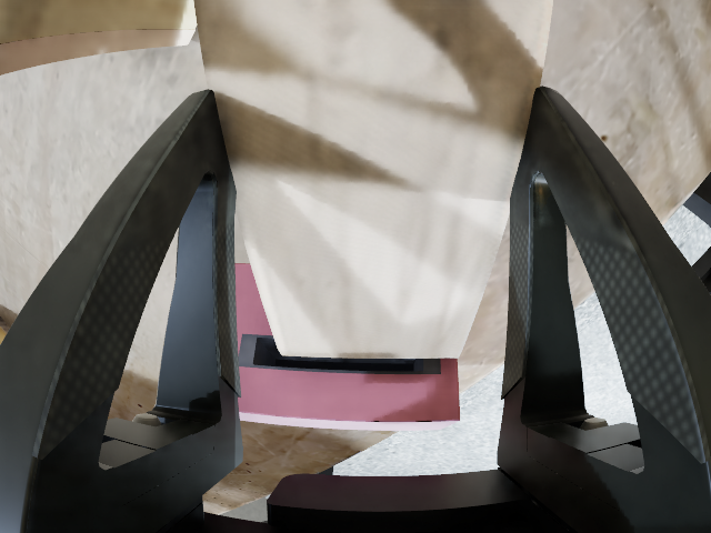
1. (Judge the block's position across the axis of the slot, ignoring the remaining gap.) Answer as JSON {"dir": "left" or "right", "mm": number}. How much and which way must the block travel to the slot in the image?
{"dir": "left", "mm": 11.2}

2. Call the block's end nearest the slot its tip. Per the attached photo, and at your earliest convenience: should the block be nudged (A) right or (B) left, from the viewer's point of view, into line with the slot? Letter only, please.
B

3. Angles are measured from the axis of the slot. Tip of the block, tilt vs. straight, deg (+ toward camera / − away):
16°

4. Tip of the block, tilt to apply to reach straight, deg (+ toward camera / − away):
-16°

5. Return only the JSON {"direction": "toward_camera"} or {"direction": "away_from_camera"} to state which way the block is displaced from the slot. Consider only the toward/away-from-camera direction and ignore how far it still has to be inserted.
{"direction": "toward_camera"}

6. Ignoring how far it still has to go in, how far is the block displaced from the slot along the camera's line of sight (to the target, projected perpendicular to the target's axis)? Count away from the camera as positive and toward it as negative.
-3.5 mm

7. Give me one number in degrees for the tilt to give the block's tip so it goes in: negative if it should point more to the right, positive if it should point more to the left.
-4°

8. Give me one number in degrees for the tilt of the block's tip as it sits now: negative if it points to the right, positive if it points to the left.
+4°
